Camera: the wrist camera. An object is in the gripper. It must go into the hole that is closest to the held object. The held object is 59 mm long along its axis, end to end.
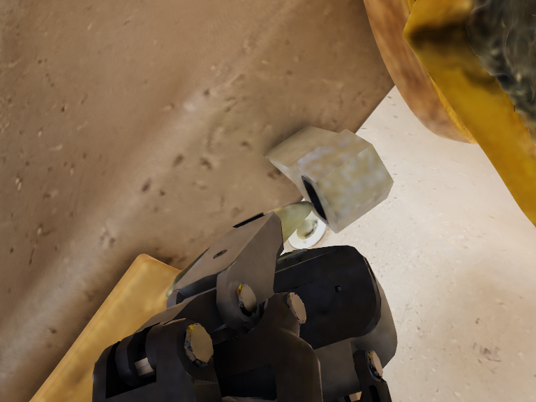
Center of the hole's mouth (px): (314, 199)
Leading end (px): (312, 202)
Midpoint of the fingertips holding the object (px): (264, 226)
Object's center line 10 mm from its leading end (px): (289, 218)
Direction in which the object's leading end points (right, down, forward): [0.82, -0.55, 0.15]
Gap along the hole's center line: 0.6 mm
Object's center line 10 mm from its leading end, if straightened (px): (289, 218)
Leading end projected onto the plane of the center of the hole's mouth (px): (314, 201)
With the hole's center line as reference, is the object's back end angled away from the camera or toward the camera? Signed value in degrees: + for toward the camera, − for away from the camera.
-0.7
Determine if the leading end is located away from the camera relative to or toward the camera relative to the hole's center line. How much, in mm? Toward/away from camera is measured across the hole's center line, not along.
Away, 2.4 mm
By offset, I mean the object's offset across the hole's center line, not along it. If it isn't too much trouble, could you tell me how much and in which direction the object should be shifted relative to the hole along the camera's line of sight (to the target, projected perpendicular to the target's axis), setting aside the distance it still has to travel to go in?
2.4 mm toward the camera
